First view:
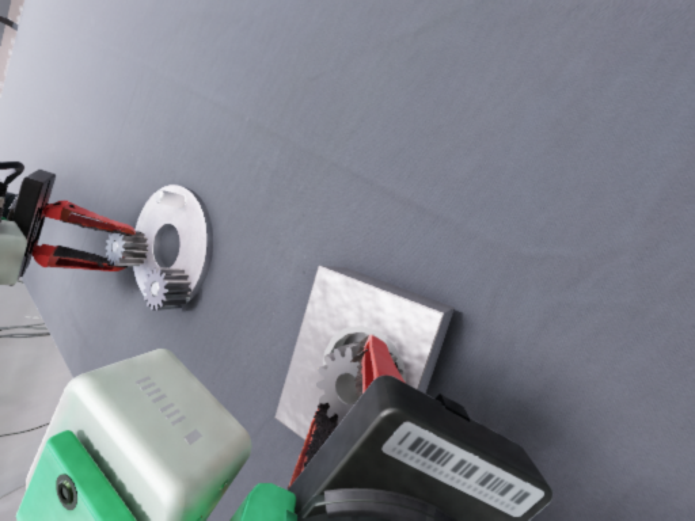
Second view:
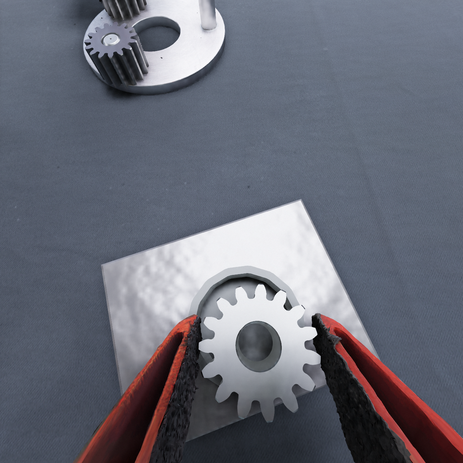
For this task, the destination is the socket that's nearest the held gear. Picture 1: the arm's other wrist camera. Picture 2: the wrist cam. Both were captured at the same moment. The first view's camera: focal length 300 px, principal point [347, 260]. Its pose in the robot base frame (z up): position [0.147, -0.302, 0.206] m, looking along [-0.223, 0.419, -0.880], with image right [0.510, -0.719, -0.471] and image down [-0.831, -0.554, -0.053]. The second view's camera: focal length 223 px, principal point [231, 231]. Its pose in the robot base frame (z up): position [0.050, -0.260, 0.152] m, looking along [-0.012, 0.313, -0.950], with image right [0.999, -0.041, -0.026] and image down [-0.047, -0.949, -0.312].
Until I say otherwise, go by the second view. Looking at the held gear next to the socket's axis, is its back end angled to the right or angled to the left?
left

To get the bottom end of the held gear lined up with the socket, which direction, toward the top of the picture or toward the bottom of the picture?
up

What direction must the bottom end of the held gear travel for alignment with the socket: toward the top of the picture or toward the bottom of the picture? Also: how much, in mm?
6.8 mm up

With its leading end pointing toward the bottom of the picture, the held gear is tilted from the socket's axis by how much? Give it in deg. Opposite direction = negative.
5

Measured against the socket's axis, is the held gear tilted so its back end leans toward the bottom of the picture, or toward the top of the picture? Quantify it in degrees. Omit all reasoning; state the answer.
5 deg up

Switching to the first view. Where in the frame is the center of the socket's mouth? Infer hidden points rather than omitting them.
[361, 372]

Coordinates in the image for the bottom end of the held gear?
[371, 377]

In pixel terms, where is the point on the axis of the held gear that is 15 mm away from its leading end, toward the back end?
[358, 383]

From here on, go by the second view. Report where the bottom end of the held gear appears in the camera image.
[255, 341]

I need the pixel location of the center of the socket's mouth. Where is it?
[245, 324]

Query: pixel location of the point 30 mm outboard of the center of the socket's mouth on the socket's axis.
[248, 332]

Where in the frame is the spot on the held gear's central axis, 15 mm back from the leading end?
[257, 343]

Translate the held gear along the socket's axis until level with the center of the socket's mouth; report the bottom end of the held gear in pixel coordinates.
[255, 340]

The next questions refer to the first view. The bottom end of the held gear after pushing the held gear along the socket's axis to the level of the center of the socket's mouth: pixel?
[373, 375]

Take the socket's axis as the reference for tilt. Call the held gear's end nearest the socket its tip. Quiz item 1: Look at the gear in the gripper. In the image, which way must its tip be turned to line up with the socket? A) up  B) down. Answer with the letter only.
A

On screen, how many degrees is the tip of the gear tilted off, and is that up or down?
2°, down

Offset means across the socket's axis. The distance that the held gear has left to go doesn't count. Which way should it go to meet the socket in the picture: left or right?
Left

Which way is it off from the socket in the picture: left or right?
Right
